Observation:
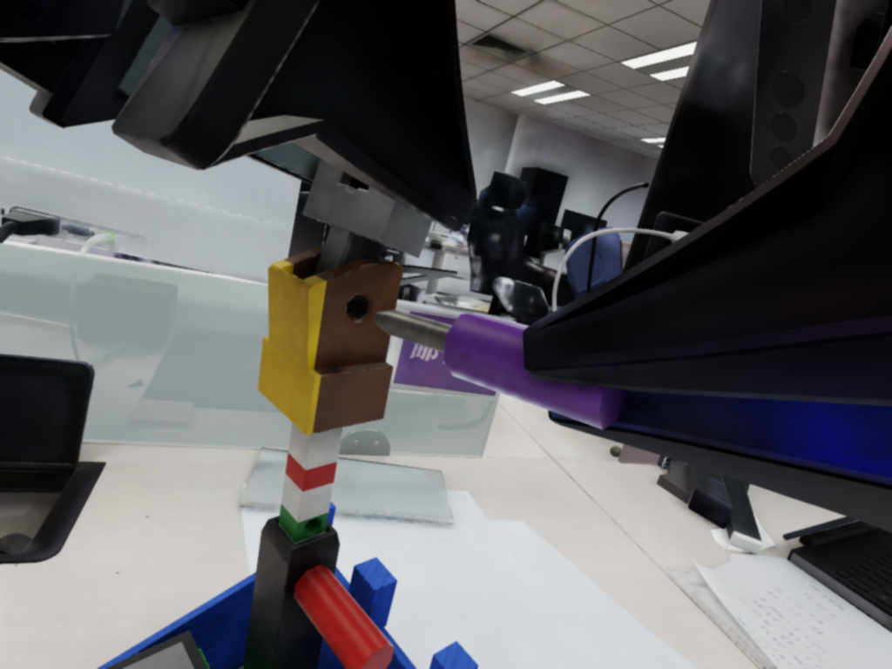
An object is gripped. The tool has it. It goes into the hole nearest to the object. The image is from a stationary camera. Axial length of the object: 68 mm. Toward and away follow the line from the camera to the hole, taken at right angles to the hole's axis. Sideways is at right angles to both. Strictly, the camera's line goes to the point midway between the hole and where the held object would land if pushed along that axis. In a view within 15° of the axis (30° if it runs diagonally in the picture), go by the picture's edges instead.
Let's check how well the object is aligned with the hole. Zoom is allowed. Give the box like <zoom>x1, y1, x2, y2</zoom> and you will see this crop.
<zoom>320, 260, 450, 390</zoom>
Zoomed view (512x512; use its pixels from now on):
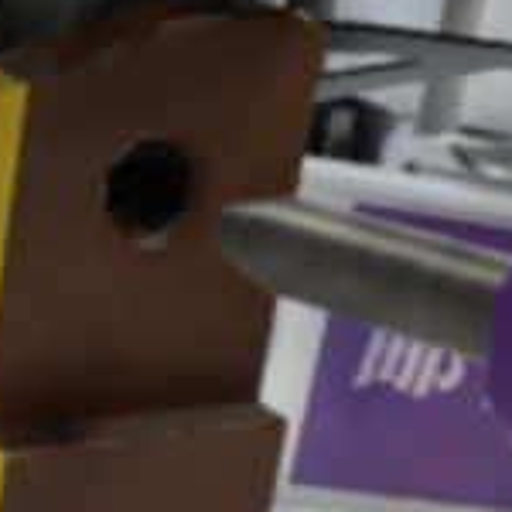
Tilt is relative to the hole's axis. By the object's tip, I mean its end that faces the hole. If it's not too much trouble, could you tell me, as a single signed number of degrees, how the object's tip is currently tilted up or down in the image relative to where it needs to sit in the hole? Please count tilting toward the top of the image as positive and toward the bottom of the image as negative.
-7.9°
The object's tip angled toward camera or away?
toward
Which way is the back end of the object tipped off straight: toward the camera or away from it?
The back end is tipped away from the camera.
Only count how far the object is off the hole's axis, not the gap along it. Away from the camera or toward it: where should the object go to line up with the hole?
Away from it
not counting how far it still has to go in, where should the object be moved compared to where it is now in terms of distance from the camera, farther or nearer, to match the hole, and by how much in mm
farther, 0.7 mm
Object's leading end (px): [229, 228]
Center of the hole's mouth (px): [153, 190]
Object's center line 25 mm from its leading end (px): [502, 310]
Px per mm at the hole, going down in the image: 13.5
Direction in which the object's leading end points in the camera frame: [-0.76, -0.23, 0.60]
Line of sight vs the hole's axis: 39.4°
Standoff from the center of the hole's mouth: 10.1 mm
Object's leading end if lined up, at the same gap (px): [234, 234]
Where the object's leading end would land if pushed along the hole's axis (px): [148, 185]
